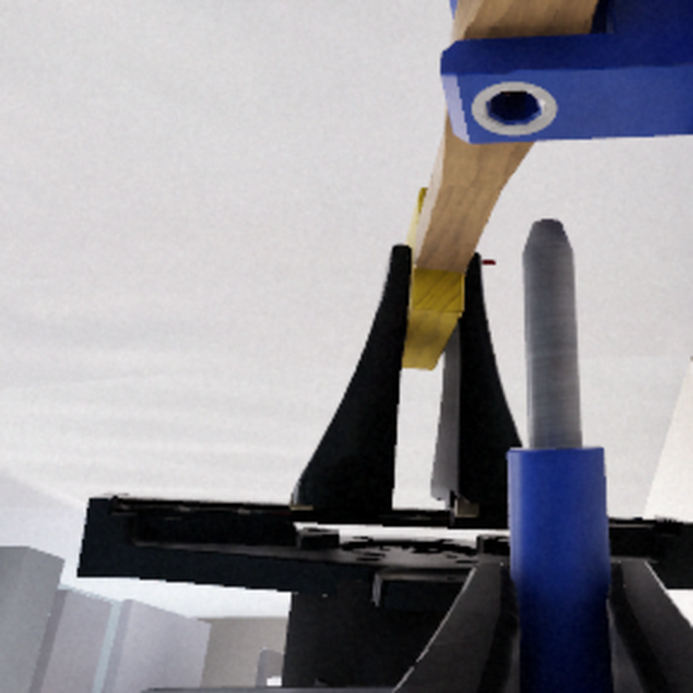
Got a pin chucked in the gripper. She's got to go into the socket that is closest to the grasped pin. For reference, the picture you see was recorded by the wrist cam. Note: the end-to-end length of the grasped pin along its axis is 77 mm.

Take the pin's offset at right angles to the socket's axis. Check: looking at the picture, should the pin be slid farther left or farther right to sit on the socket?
Farther left
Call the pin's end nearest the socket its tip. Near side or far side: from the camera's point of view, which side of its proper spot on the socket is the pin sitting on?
Near side
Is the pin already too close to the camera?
Yes
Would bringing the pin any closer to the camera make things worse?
Yes
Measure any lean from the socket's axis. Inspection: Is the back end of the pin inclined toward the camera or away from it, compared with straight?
The back end is inclined 15° away from the camera.
